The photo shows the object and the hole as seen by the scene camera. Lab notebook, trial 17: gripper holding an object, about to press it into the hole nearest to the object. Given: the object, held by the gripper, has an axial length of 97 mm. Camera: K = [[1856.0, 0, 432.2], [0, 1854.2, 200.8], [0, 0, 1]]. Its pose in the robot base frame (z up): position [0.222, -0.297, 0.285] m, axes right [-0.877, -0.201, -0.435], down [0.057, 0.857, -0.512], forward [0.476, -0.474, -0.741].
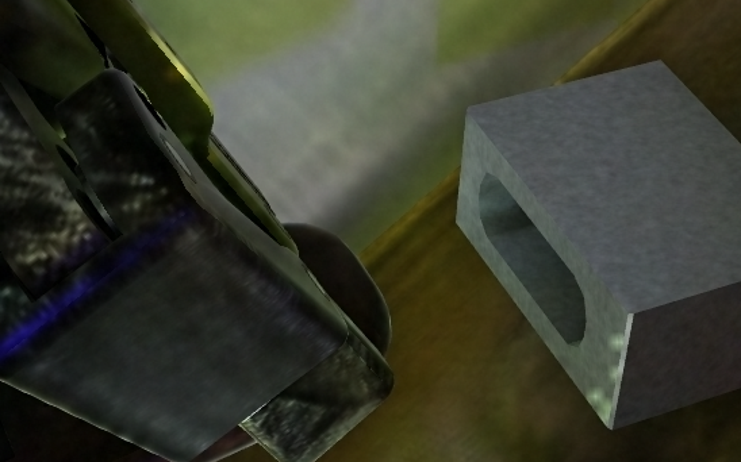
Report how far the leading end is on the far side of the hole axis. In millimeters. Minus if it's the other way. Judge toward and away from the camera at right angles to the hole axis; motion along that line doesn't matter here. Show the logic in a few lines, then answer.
Leading end at (370, 280), hole at (530, 257)
Gap along the axis ≈ 31.2 mm
Pushed straight in, it lands at (538, 233)
Its miss has a component of 14.6 px to the near side
Scale that way ≈ 2.46 px/mm
Offset = 14.6 / 2.46 = 5.9 mm
=> -5.9
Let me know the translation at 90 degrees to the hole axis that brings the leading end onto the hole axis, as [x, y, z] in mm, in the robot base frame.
[3.8, 1.2, -5.6]
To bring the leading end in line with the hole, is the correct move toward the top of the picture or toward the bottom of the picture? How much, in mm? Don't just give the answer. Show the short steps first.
Leading end at (370, 280), hole at (530, 257)
Gap along the axis ≈ 31.2 mm
Pushed straight in, it lands at (538, 233)
Its miss has a component of 20.4 px toward the top of the picture
Scale that way ≈ 5.88 px/mm
Offset = 20.4 / 5.88 = 3.5 mm
=> down, 3.5 mm
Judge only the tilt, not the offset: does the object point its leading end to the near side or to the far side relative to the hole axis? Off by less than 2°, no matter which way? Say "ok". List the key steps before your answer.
If it were straight, the object would be seen about 70° from end-on
It's seen about 79° from end-on
Its back end leans 79 - 70 = 9° to the far side, so its leading end points to the near side
=> near side
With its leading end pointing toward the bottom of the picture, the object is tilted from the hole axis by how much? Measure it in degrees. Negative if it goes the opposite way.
-8
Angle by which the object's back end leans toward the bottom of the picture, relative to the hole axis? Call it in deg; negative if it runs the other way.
8
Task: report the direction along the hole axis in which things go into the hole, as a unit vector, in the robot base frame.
[-0.62, -0.56, -0.55]
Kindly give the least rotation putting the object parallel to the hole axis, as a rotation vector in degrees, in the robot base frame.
[8, -9, 0]
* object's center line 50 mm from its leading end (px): (82, 408)
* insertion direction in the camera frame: [0.90, -0.24, 0.37]
